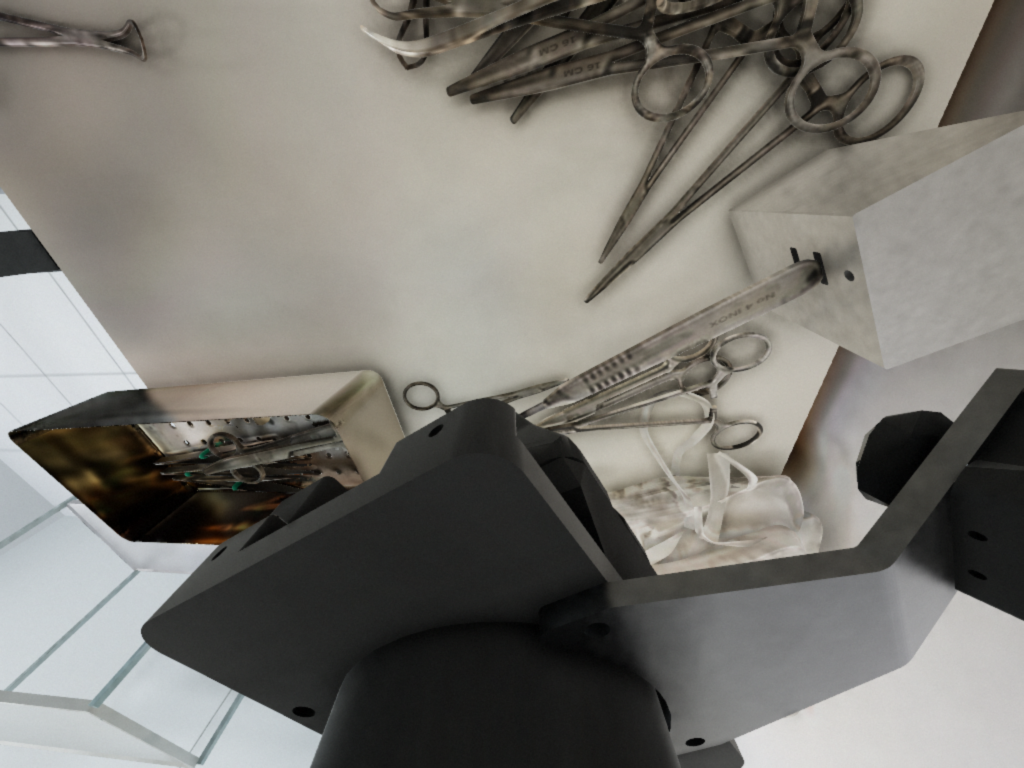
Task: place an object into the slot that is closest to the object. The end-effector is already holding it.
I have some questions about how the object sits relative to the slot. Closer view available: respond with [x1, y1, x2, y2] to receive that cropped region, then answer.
[680, 190, 880, 390]
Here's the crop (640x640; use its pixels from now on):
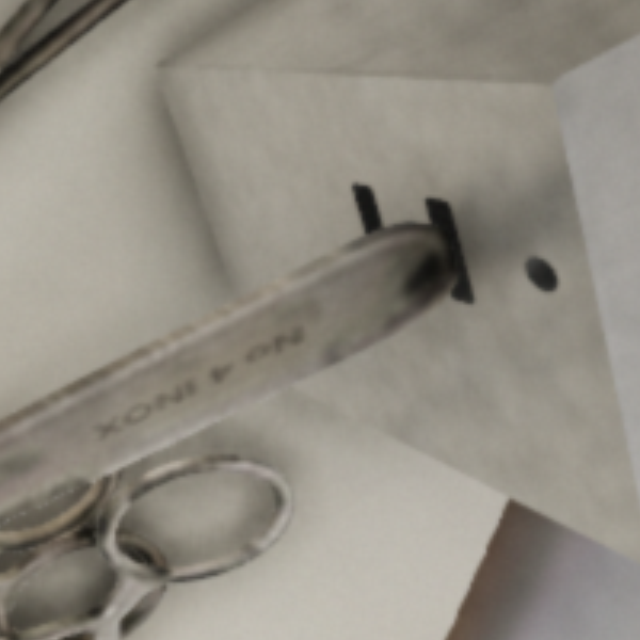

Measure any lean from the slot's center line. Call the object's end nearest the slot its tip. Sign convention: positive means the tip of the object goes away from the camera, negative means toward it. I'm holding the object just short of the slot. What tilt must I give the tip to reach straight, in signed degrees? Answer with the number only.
-5.4

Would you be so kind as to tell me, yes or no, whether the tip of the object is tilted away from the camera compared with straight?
Yes

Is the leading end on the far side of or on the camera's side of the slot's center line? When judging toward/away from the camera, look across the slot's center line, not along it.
Camera's side

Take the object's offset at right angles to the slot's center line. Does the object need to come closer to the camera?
No.
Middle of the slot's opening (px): (450, 251)
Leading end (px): (447, 252)
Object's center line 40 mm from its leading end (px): (74, 436)
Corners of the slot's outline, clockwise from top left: (423, 196), (449, 201), (476, 306), (450, 298)
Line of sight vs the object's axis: 60.9°
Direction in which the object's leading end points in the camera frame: [0.85, -0.45, -0.29]
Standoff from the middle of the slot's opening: 1.2 mm
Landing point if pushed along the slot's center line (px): (460, 245)
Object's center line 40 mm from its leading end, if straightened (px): (67, 439)
